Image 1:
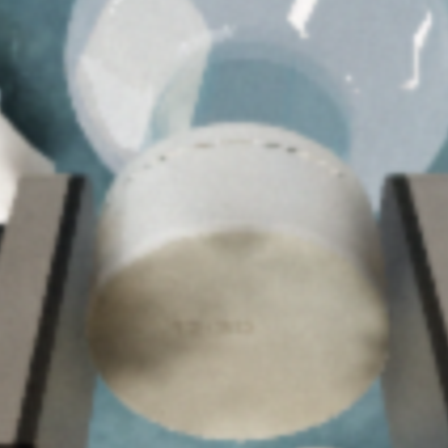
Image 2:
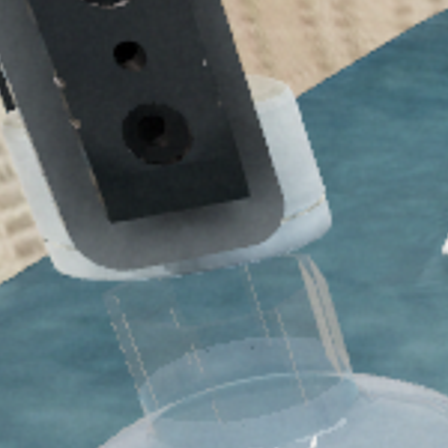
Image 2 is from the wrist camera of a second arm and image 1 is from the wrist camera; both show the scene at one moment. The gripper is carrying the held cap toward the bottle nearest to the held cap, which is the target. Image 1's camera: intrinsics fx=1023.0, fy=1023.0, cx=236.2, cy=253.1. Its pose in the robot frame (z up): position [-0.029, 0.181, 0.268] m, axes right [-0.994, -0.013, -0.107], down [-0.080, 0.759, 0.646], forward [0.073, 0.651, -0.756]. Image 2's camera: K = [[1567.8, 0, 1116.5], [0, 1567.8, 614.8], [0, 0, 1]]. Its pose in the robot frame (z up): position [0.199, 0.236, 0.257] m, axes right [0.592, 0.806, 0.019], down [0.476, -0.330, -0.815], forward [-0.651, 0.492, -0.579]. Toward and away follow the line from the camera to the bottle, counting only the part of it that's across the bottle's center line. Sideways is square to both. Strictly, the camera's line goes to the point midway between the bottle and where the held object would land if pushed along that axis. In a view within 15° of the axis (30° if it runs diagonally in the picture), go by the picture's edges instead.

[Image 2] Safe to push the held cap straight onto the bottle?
No. Tilt the held cap's rear end 7° nearer to the camera, pivoting on its leading end. Then slide it straight on.
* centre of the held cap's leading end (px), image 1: (236, 236)
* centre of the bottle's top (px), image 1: (239, 206)
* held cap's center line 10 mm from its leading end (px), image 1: (237, 297)
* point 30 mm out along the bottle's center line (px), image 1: (207, 396)
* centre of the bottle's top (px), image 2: (214, 287)
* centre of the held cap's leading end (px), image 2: (197, 242)
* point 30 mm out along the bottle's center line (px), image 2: (134, 47)
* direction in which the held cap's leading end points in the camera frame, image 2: [0.04, 0.87, 0.49]
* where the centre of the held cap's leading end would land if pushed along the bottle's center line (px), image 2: (212, 286)
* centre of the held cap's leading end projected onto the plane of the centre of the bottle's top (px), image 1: (242, 204)
